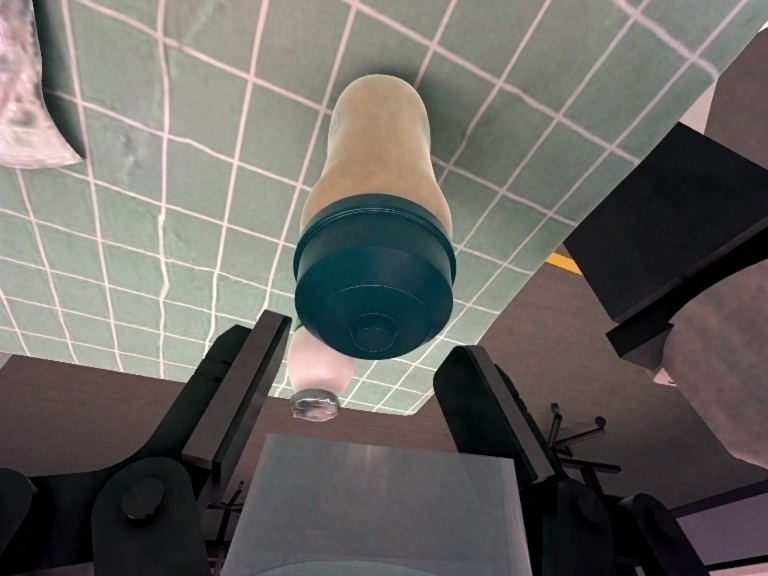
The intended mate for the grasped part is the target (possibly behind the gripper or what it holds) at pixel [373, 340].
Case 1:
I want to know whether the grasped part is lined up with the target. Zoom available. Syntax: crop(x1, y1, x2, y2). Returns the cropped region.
crop(200, 176, 600, 576)
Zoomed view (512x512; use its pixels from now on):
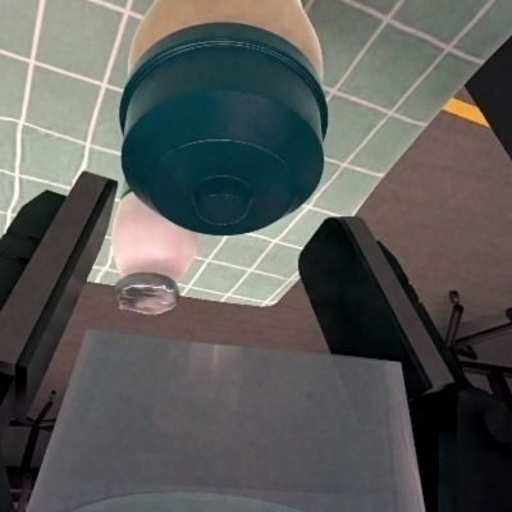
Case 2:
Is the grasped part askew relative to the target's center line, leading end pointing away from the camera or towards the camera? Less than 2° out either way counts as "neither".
Towards
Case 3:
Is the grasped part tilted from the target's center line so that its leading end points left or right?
Right
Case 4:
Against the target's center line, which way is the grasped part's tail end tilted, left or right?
Left
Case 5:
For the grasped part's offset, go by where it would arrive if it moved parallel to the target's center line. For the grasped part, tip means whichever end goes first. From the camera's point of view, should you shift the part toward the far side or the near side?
The near side
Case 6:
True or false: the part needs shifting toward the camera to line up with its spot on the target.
True
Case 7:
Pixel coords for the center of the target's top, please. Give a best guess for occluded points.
(222, 210)
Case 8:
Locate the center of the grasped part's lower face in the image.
(241, 345)
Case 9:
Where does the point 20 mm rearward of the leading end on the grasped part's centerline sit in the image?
(228, 502)
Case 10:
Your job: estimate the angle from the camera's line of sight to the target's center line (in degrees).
52.5°
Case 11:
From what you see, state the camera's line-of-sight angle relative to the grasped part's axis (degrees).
89.5°
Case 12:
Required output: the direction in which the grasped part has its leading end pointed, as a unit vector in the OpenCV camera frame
[0.09, -0.90, 0.42]
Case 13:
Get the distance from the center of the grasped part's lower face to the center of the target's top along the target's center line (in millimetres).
24.7 mm
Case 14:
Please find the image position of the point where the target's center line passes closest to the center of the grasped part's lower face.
(220, 339)
